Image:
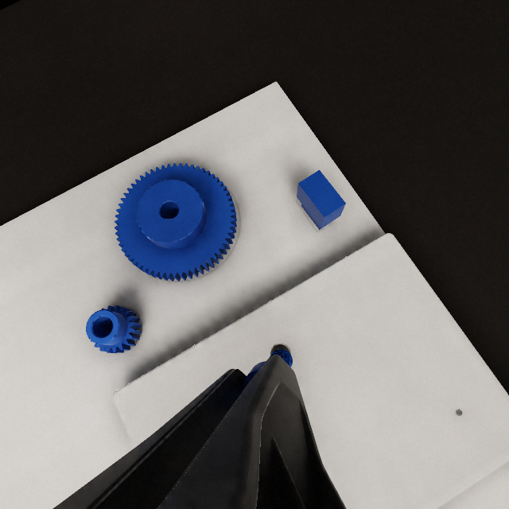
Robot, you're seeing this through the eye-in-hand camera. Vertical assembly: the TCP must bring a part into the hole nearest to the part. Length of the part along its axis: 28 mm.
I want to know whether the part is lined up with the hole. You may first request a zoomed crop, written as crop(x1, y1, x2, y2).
crop(230, 310, 330, 410)
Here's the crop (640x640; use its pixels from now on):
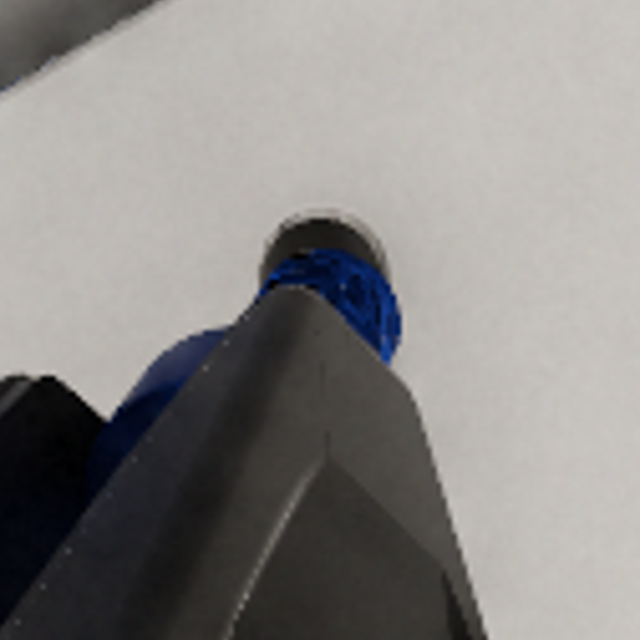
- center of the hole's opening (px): (323, 273)
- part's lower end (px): (330, 317)
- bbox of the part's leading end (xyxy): [259, 246, 401, 388]
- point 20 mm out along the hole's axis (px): (327, 265)
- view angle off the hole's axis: 2 degrees
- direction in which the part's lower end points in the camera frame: [0.25, -0.07, 0.96]
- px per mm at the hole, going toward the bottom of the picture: 14.7
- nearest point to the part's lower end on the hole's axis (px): (330, 256)
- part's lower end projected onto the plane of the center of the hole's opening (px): (322, 323)
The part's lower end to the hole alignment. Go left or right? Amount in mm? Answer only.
0.1 mm right
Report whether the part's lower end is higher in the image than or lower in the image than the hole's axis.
lower
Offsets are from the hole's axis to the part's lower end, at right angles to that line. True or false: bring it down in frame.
False
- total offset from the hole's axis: 3.3 mm
